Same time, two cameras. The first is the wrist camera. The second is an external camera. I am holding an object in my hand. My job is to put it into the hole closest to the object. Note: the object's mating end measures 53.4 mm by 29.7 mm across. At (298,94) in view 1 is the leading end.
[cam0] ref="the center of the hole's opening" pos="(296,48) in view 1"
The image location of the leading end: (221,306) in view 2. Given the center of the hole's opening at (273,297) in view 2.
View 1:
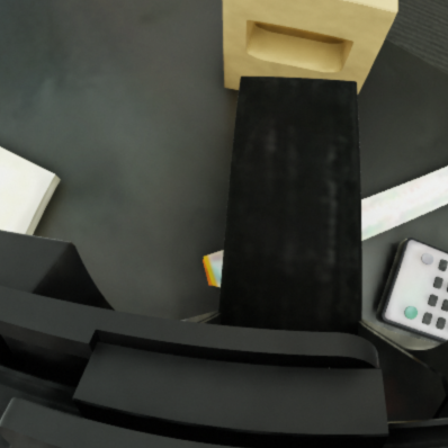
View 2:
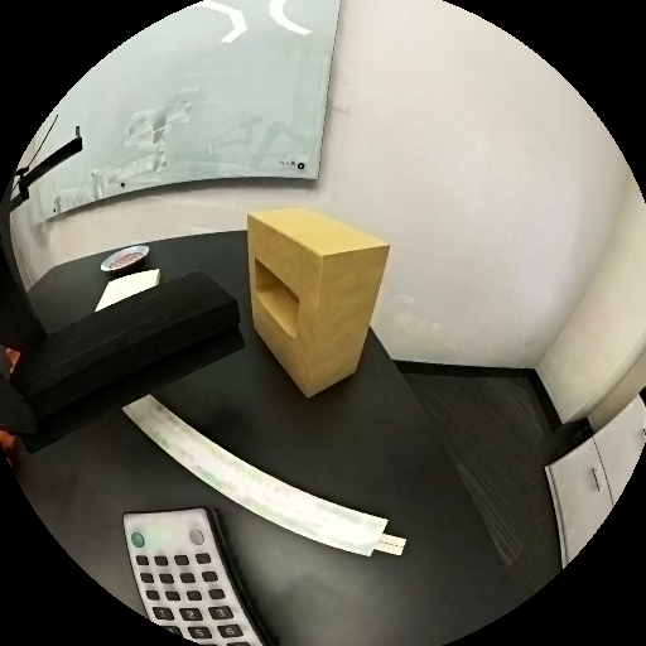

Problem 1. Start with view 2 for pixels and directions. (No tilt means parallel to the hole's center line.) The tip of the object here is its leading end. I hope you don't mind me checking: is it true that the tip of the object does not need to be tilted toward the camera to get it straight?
No

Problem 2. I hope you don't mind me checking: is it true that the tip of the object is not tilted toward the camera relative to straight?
Yes

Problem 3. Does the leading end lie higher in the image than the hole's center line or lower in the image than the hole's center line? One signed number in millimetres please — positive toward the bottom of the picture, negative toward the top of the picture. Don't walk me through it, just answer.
-3.5

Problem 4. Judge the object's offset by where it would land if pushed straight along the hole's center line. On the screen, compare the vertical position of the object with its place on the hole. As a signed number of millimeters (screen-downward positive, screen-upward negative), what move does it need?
+3.5 mm

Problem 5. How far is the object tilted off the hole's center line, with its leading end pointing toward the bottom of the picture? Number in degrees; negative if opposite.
-3

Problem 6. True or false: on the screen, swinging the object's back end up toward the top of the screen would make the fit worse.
False

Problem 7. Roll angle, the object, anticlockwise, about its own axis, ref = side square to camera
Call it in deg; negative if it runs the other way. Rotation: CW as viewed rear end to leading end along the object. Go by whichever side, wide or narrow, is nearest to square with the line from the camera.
-28

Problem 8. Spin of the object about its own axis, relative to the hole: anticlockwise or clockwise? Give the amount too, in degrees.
7 degrees anticlockwise

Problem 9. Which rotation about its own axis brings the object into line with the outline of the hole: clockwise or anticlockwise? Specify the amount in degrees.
7 degrees clockwise

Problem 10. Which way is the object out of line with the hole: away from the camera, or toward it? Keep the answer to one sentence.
It is out of line toward the camera.

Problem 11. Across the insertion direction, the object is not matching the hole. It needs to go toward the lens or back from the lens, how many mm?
Back from the lens, 8.5 mm.

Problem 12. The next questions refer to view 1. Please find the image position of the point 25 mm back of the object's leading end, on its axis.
(296,140)

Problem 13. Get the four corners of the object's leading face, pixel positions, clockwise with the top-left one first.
(240,74), (357,79), (349,112), (246,108)

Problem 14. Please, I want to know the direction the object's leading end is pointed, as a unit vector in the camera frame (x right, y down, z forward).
[0.05, -0.90, 0.43]

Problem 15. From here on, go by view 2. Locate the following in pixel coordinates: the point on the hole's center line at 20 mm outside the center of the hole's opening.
(243,306)

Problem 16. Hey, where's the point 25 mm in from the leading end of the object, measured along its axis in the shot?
(178,323)

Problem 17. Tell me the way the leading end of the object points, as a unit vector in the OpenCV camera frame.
[0.72, -0.36, 0.59]

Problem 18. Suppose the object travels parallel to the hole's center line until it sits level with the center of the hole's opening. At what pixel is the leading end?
(277,289)

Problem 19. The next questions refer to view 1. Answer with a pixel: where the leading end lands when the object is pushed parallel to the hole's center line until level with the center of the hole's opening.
(307,41)

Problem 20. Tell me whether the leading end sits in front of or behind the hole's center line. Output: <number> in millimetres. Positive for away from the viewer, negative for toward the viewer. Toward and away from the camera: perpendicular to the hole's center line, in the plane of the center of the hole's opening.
-7.7

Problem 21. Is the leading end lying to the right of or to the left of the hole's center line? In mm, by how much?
5.1 mm right
